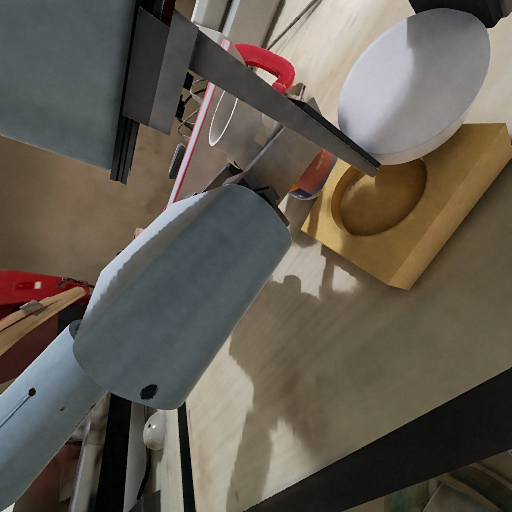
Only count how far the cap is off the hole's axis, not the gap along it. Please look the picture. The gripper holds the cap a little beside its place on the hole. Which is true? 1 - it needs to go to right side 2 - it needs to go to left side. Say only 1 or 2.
2
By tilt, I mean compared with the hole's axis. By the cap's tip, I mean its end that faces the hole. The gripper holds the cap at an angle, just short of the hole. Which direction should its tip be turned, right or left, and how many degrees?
Right, 5 degrees
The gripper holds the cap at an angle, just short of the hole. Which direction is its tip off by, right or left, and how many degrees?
Left, 5 degrees
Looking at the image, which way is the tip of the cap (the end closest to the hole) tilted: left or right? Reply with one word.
left
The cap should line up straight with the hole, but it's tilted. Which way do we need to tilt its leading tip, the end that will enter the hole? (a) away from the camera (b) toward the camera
b
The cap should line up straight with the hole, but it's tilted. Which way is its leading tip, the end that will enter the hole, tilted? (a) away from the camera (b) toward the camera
a
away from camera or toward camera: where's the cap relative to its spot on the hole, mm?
away from camera, 15.1 mm
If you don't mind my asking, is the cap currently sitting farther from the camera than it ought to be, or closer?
farther
